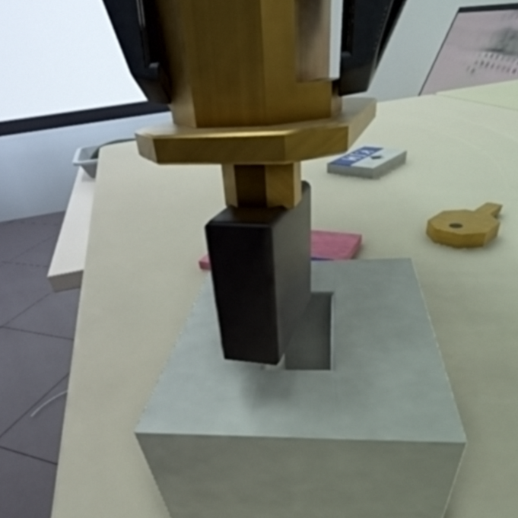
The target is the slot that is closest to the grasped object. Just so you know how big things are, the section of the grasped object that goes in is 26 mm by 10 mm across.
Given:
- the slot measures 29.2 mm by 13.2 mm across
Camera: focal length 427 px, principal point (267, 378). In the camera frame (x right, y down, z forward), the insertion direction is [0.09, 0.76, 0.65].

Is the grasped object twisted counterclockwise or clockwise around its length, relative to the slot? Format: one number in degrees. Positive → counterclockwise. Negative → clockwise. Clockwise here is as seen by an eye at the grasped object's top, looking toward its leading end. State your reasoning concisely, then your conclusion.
Across its leading end, its midline runs from (246, 325) to (297, 330)
Matched to the slot, that would run from (244, 327) to (298, 327)
So it's rolled about 10° clockwise
Answer: -10

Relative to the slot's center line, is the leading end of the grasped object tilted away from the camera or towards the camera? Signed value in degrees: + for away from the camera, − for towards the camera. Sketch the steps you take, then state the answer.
Leading end at (271, 327)
30 mm back along its center line: (260, 146)
If it were straight, that would be at (253, 150)
The difference has a component of 3.8 px away from the camera
At about 1.69 px/mm, that's 3.8 / 1.69 = 2.2 mm
Its top leans asin(2.2 / 30) = 4° that way, so its leading end points towards the camera
Answer: -4

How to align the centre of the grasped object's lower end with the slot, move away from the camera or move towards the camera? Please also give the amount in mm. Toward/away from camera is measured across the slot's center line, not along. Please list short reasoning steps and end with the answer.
Leading end at (271, 327), slot at (302, 326)
Gap along the axis ≈ 9.4 mm
Pushed straight in, it lands at (275, 366)
Its miss has a component of 38.3 px towards the camera
Scale that way ≈ 2.78 px/mm
Offset = 38.3 / 2.78 = 13.8 mm
Answer: away, 13.8 mm

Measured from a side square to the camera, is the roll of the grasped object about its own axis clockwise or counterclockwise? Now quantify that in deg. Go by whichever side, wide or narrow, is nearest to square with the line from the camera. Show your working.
Across its leading end, its midline runs from (246, 325) to (297, 330)
Square to the camera, that would run from (244, 329) to (298, 325)
So it's rolled about 18° clockwise
Answer: clockwise, 18°

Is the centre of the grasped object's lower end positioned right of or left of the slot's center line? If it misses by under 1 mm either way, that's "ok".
left

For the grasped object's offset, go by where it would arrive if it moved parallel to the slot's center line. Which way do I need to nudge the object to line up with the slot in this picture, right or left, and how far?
Right, 6.3 mm

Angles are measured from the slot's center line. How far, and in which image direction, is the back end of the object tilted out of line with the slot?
2° to the right

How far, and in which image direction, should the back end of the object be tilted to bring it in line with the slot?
2° to the left
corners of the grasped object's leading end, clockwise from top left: (265, 295), (311, 299), (278, 370), (220, 363)
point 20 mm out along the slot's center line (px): (298, 240)
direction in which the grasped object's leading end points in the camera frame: [0.06, 0.80, 0.59]
